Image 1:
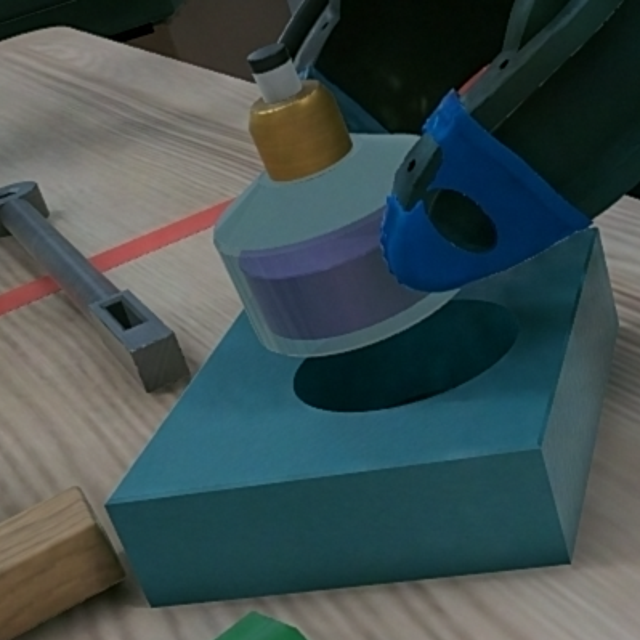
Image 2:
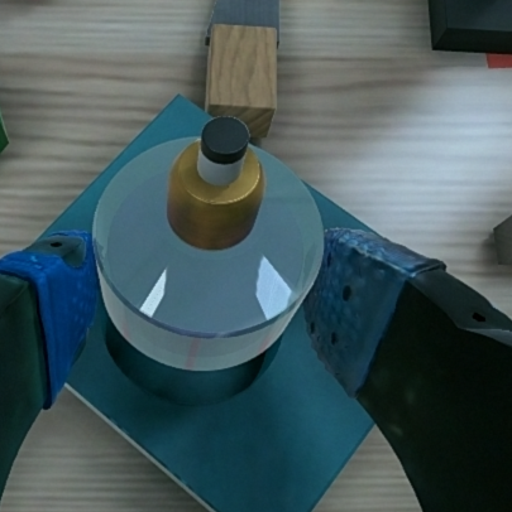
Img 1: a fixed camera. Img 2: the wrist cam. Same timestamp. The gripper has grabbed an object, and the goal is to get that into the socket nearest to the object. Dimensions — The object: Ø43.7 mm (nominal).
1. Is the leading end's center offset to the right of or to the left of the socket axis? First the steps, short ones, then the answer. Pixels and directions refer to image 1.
Leading end at [367, 295], socket at [405, 352]
Gap along the axis ≈ 13.8 mm
Pushed straight in, it lands at [387, 359]
Its miss has a component of 19.2 px left
Scale that way ≈ 5.18 px/mm
Offset = 19.2 / 5.18 = 3.7 mm
Answer: Left
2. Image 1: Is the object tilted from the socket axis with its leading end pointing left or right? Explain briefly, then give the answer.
Leading end at [367, 295]
30 mm back along its center line: [305, 148]
If it were straight, that would be at [318, 141]
The difference has a component of 14.3 px left
At about 5.66 px/mm, that's 14.3 / 5.66 = 2.5 mm
Its tail end leans asin(2.5 / 30) = 5° that way, so its leading end points right
Answer: Right
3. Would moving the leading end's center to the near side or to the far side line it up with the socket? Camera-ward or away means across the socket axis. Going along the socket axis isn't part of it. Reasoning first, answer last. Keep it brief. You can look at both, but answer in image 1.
Image 1: leading end at [367, 295], socket at [405, 352]
Image 2: leading end at [198, 278], socket at [191, 312]
Let g be the gap along the axis, d the offset away from image 1's camera, and s the offset to the right in image 1
s ≈ -3.7 mm
In image 1 it looks 12.3 mm out along the axis: 0.92 g + 0.4 d = 12.3
In image 2 it looks -0.5 mm across the axis (right is positive): 1.0 d - 0.07 s = -0.5
Solving: g = 13.7 mm, d = -0.8 mm
Answer: Far side
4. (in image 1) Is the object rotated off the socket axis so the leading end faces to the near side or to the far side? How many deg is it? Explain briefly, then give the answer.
Leading end at [367, 295]
30 mm back along its center line: [305, 148]
If it were straight, that would be at [318, 141]
The difference has a component of 1.7 px to the near side
At about 1.48 px/mm, that's 1.7 / 1.48 = 1.1 mm
Its tail end leans asin(1.1 / 30) = 2° that way, so its leading end points to the far side
Answer: 2 deg to the far side
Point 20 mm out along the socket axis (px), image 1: [376, 257]
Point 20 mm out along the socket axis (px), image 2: [199, 284]
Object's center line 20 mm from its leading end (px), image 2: [207, 232]
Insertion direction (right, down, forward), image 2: [0.00, 0.27, 0.96]
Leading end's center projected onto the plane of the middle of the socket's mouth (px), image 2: [193, 298]
